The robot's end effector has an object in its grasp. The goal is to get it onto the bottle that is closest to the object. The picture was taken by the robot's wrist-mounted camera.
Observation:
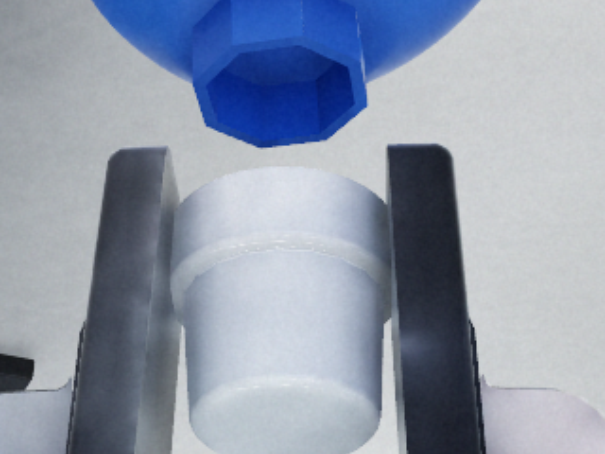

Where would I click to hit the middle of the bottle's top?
[280, 95]
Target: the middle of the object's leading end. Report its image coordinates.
[282, 231]
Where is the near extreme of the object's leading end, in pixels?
[279, 162]
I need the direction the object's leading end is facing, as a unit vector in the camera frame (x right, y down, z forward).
[-0.01, -0.79, 0.62]
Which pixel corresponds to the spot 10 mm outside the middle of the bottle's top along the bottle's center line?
[283, 169]
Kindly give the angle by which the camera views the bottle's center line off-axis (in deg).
51.0°
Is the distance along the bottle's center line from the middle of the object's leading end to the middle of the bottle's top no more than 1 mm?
No
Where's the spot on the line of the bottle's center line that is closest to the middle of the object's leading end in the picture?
[284, 186]
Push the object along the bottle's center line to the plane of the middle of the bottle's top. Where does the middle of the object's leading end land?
[279, 142]
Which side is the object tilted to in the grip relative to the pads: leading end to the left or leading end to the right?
Left
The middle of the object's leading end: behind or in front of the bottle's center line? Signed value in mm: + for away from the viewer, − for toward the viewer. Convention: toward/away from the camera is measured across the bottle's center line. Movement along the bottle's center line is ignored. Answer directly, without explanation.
8.4
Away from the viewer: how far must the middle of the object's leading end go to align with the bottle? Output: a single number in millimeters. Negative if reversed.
-8.4
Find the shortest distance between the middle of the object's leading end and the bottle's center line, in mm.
8.5 mm
